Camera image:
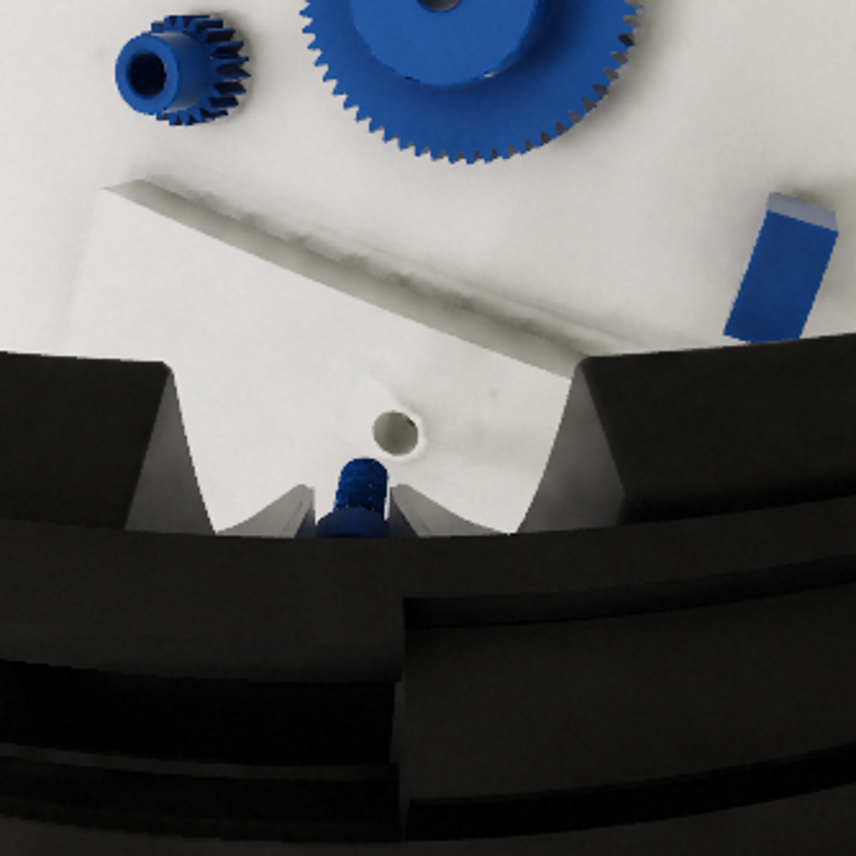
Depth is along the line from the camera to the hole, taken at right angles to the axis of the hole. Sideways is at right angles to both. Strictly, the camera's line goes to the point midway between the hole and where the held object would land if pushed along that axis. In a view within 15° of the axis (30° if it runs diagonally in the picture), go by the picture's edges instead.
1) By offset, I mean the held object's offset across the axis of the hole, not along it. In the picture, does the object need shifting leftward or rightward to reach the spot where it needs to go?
It needs shifting leftward.
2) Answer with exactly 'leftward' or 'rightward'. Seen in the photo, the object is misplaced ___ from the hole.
rightward
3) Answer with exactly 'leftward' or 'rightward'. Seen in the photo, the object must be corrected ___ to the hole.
leftward
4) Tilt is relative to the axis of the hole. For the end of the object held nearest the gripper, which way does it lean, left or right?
right
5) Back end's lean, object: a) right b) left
a
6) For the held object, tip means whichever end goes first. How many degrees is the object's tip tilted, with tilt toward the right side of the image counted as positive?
-17°
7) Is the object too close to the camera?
Yes.
